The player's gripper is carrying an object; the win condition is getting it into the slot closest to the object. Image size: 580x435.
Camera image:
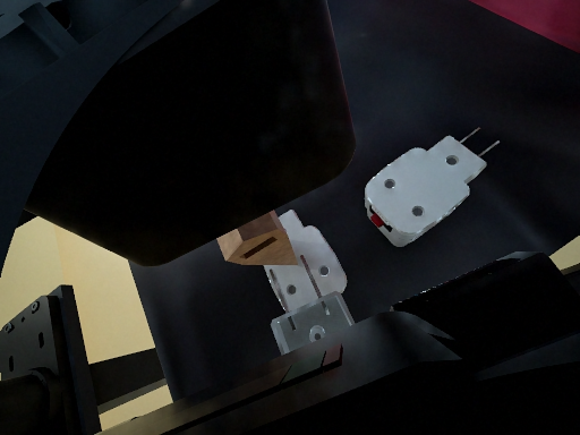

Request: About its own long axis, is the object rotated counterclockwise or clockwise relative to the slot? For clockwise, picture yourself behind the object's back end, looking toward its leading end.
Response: clockwise
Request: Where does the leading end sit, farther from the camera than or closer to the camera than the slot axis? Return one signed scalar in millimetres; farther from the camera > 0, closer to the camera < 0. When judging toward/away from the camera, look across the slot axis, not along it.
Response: 5
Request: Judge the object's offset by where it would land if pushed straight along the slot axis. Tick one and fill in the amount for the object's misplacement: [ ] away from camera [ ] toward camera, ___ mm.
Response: Away from camera, 5 mm
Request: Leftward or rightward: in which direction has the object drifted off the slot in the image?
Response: Rightward
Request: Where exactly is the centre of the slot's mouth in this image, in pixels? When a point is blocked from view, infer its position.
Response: (258, 248)
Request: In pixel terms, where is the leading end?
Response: (286, 262)
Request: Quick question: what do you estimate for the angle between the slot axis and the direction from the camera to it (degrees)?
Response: 70
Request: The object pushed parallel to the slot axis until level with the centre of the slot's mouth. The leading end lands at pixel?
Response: (277, 244)
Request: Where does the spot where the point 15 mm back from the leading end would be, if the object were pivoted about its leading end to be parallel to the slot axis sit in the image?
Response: (305, 299)
